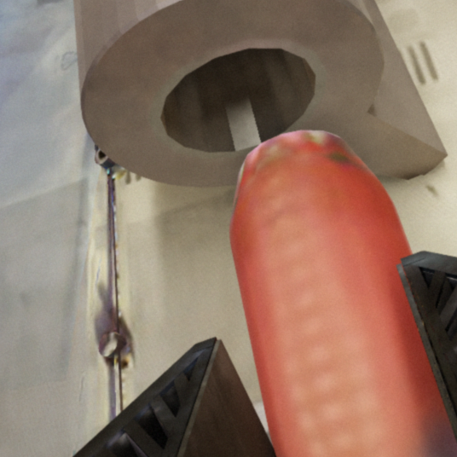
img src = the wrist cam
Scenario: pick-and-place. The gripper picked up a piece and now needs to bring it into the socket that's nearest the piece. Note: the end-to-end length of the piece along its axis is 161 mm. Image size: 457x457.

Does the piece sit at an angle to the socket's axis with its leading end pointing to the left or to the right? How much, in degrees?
0°

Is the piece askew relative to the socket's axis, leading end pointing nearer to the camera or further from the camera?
Nearer

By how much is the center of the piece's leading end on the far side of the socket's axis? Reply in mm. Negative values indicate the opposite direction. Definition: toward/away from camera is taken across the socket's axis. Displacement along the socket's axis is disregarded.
-0.7

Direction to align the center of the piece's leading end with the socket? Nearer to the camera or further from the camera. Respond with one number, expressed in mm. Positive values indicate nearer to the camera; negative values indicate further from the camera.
-0.7

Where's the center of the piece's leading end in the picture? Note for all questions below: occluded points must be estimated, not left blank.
[286, 151]

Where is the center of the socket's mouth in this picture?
[241, 105]

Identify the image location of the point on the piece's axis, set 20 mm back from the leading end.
[324, 280]

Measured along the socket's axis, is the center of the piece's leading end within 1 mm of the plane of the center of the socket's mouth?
No

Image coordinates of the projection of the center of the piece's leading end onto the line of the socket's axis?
[256, 162]

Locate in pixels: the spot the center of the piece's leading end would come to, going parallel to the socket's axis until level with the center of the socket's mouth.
[269, 94]
